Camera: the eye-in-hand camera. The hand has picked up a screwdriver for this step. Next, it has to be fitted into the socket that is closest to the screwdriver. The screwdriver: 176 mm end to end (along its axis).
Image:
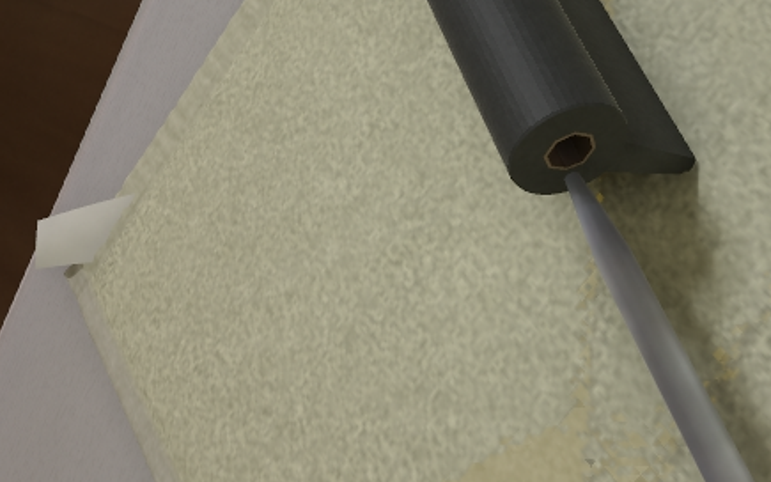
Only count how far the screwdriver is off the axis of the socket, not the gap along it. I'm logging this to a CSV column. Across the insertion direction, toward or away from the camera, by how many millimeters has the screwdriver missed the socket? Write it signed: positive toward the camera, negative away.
-3.9
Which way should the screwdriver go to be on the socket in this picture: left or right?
right
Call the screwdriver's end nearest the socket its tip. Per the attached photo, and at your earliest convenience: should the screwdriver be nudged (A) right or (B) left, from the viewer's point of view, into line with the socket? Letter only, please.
A
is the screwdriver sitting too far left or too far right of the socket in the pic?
too far left
